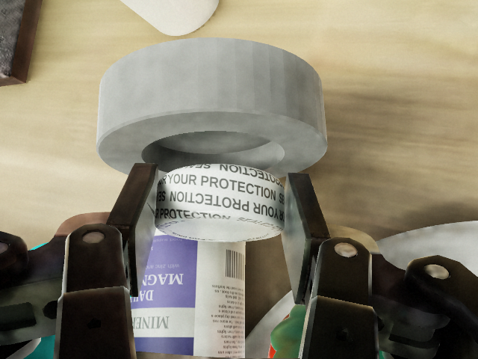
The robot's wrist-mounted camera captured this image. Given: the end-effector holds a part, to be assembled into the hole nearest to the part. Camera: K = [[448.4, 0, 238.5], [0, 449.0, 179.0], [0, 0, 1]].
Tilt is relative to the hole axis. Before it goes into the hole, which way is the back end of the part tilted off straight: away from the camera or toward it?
The back end is tilted 3° toward the camera.
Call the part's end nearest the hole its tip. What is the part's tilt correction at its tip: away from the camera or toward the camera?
The tip needs 3° toward the camera.
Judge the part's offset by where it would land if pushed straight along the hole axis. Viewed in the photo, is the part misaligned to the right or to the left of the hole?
Right
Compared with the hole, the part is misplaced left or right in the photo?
Right
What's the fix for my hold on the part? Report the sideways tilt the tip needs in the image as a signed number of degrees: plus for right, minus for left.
-3°
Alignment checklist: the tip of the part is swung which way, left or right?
right
